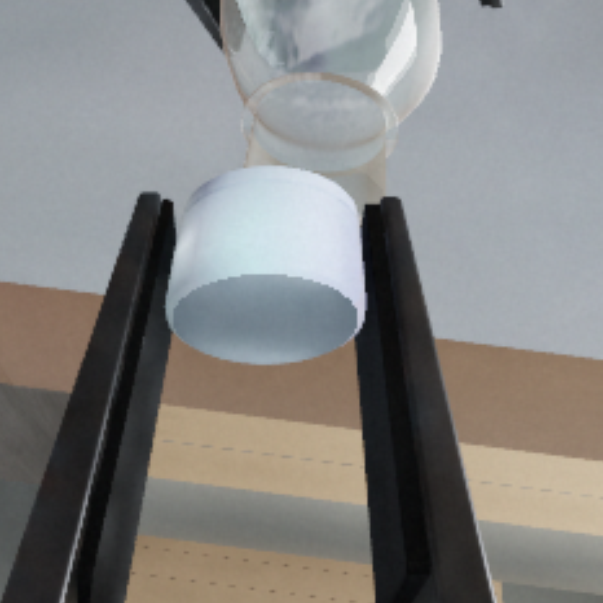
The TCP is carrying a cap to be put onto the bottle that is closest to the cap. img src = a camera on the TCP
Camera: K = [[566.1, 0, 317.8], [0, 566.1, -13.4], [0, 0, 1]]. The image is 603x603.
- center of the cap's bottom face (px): [271, 221]
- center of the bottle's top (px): [312, 202]
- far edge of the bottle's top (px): [306, 240]
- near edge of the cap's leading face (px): [275, 165]
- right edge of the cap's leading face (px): [357, 225]
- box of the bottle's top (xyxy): [239, 157, 386, 240]
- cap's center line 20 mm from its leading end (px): [266, 320]
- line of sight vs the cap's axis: 57.3°
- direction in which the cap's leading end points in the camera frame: [-0.02, -0.57, 0.82]
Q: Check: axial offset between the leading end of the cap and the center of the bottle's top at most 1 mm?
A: no
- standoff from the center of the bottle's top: 5.7 mm
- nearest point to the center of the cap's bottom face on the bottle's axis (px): [310, 226]
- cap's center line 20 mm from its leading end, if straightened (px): [255, 322]
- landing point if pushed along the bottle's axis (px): [274, 197]
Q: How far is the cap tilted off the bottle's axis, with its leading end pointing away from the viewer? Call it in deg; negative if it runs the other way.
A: +3.8
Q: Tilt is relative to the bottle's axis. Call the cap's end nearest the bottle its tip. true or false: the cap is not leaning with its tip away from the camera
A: false
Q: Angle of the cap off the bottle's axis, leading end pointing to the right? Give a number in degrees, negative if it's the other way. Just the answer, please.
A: -5.6
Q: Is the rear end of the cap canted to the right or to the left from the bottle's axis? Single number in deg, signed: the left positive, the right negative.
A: -5.6
